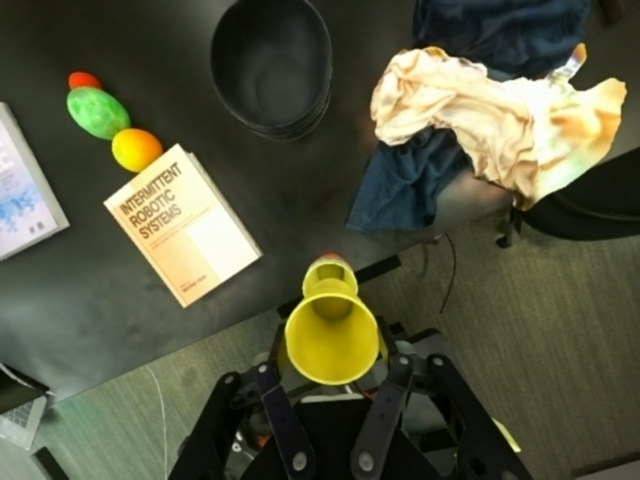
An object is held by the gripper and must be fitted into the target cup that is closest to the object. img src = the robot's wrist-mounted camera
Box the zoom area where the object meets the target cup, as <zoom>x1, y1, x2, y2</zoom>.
<zoom>270, 240, 400, 370</zoom>
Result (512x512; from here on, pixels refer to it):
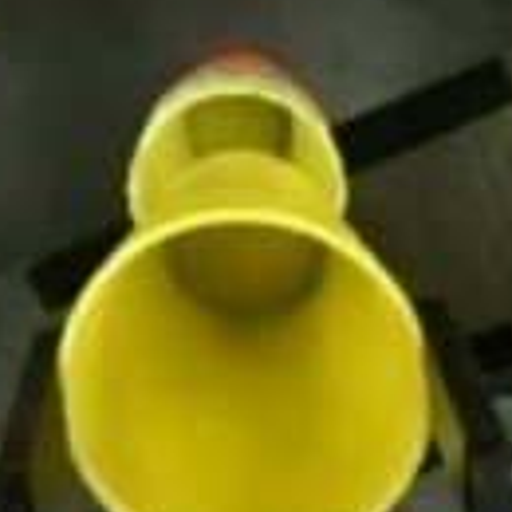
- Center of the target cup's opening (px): (236, 192)
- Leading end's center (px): (242, 235)
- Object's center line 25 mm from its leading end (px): (243, 270)
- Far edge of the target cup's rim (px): (234, 289)
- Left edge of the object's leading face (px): (155, 232)
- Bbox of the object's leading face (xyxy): [156, 149, 331, 319]
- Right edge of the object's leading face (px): (331, 239)
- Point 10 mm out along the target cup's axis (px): (235, 203)
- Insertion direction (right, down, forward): [0.06, -0.13, 0.99]
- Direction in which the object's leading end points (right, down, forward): [0.06, -0.09, 0.99]

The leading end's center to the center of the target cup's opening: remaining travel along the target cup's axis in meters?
Can't tell exactly from this far: probably 0.0170 to 0.0470 m. A closer look would settle it.
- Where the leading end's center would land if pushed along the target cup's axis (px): (243, 191)

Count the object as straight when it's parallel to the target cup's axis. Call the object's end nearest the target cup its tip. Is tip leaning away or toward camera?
away

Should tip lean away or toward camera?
toward

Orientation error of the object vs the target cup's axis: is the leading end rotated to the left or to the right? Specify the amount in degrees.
0.3° left

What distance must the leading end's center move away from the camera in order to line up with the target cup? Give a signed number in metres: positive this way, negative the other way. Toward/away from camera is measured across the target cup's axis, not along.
0.0004
